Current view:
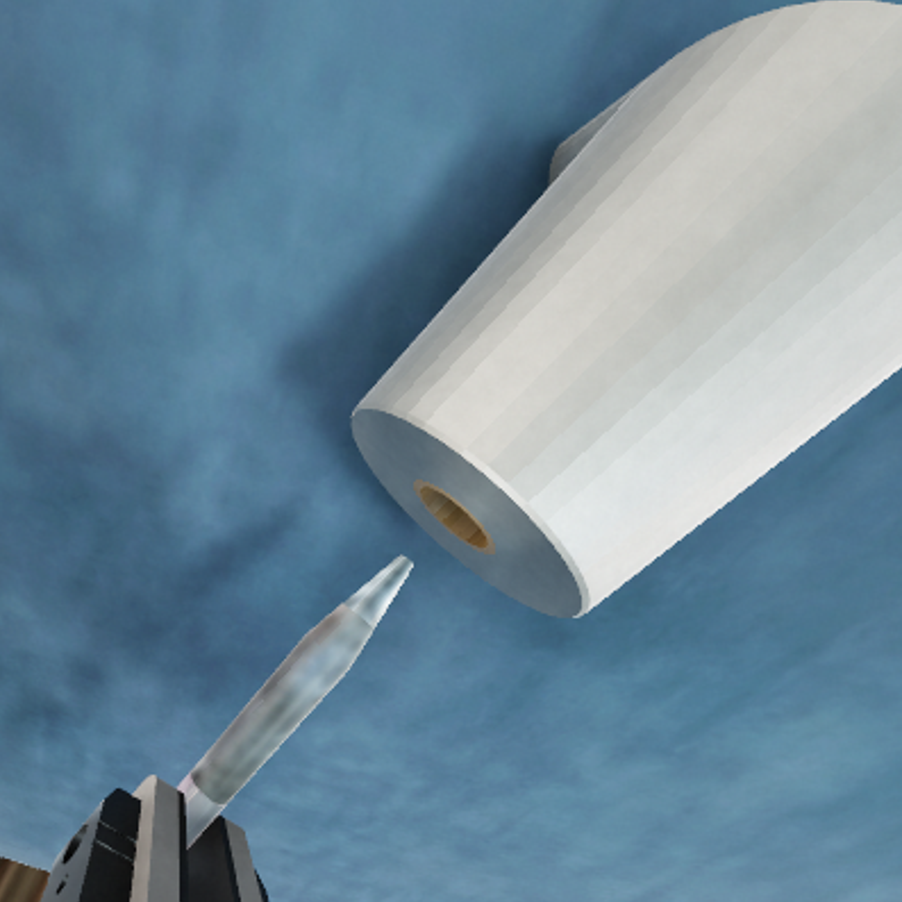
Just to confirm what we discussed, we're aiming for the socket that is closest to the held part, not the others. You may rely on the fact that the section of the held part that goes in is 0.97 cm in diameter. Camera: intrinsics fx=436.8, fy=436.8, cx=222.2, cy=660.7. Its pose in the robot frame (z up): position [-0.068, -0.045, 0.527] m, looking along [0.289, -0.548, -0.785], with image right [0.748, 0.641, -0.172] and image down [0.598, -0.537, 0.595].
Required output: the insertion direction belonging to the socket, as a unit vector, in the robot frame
[0.00, 0.96, -0.28]

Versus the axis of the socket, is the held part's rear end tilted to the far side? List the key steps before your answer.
If it were straight, the held part would be seen about 83° from end-on
It's seen about 76° from end-on
Its rear end leans 83 - 76 = 7° to the near side, so its leading end points to the far side
=> no

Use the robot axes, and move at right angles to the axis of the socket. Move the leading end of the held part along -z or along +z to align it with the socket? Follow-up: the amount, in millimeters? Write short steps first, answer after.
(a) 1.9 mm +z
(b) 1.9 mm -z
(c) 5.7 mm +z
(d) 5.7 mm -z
Move toward the bottom of the picture ≈ 0.1 mm, along [0.91, 0.12, 0.41]
Move to the far side ≈ -2.1 mm, along [0.42, -0.25, -0.87]
z: 0.1 × 0.41 + -2.1 × -0.87 = 1.9 mm
=> a

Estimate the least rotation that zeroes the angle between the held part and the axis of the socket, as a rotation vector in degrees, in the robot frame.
[9, -1, -2]

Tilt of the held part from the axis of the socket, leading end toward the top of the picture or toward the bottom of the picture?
up

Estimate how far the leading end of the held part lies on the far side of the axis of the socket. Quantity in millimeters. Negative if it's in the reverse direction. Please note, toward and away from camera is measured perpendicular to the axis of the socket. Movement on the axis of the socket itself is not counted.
2.1

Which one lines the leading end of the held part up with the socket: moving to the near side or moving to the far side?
near side
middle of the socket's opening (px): (452, 517)
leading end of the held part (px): (406, 560)
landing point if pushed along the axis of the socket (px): (449, 519)
